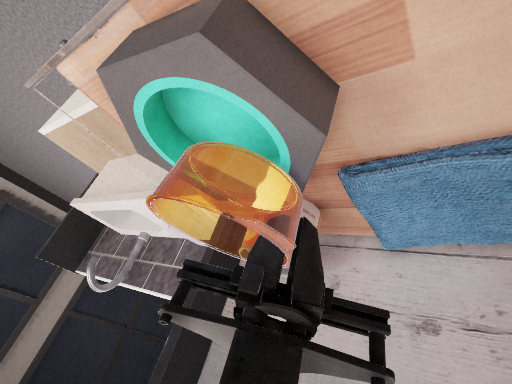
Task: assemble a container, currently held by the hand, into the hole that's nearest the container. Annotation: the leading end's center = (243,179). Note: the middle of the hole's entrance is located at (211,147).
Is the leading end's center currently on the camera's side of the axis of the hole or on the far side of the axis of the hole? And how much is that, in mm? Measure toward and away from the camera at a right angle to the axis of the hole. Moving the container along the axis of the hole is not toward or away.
11.5 mm to the far side
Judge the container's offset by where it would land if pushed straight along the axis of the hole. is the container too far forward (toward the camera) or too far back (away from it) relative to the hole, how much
too far back, 11.5 mm
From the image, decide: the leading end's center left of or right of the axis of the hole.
Right
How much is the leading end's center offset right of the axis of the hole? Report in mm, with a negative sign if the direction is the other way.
25.7
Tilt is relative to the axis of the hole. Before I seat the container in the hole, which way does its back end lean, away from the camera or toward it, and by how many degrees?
Away from the camera, by 5 degrees.
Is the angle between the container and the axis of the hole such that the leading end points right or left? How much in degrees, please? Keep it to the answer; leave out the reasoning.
1° right
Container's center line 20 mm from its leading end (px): (231,207)
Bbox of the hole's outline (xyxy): [143, 87, 280, 188]
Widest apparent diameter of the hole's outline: 150 px
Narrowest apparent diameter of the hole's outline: 81 px
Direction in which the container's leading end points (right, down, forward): [0.36, -0.84, 0.40]
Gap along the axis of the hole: 3.9 mm
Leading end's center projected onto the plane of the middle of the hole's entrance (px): (245,174)
